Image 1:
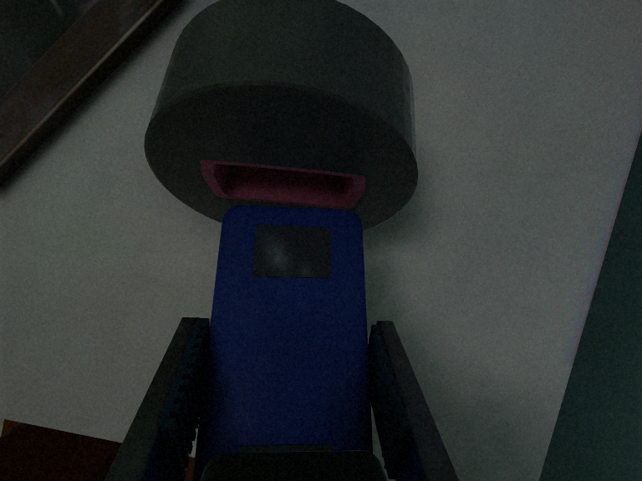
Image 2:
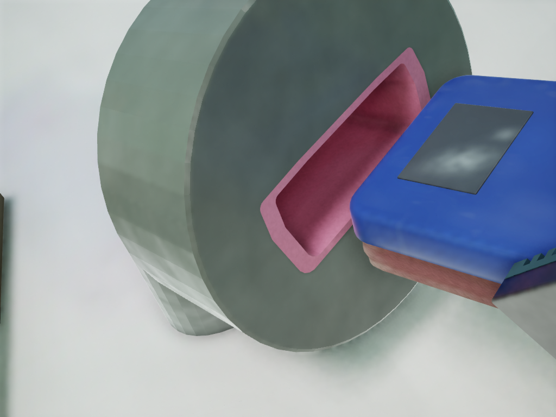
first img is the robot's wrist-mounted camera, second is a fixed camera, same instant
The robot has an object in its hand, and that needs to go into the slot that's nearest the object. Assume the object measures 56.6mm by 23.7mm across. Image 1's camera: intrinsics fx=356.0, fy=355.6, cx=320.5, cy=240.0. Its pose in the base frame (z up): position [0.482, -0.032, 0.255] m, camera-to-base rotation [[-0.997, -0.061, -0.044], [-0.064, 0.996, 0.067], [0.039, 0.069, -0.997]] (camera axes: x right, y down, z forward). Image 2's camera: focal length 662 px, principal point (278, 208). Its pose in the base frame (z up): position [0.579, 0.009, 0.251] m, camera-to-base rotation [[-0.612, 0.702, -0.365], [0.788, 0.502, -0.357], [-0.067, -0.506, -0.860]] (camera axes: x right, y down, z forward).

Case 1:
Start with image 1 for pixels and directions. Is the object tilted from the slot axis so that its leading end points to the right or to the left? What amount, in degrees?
4 degrees left
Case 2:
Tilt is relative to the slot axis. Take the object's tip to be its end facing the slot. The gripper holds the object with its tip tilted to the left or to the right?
The tip is tilted to the left.
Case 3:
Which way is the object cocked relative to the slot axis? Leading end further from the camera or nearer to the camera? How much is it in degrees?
1 degree nearer
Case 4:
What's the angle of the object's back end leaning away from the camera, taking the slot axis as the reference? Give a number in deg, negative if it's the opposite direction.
1
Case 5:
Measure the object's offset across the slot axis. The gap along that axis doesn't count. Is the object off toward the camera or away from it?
away
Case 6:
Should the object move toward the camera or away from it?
toward
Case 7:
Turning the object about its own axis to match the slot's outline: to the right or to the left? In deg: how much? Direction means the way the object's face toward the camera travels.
1 degree left
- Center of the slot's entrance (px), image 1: (284, 186)
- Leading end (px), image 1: (293, 215)
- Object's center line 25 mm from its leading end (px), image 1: (291, 272)
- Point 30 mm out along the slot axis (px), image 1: (275, 252)
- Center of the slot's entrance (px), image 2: (357, 159)
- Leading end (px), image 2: (405, 167)
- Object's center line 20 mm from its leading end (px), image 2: (474, 181)
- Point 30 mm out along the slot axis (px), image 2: (452, 182)
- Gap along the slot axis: 11 mm
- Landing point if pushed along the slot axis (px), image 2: (374, 160)
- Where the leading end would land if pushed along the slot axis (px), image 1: (295, 193)
